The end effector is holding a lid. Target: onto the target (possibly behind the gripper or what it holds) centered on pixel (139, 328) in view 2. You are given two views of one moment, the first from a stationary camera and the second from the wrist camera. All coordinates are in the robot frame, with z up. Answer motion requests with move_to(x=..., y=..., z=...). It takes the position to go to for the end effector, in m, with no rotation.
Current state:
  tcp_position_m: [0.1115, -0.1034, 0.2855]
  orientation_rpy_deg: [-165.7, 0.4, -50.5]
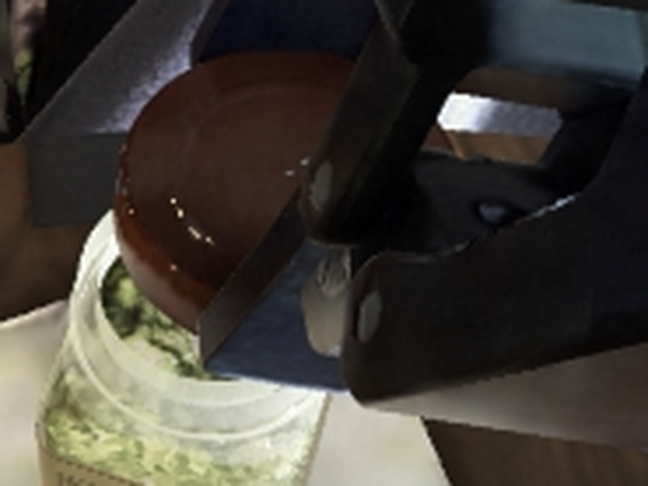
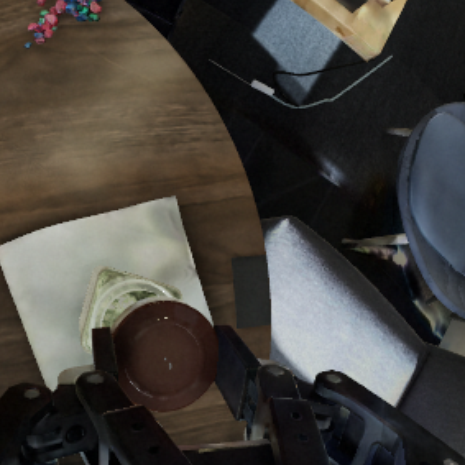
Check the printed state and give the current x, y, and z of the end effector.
[0.1115, -0.1034, 0.2855]
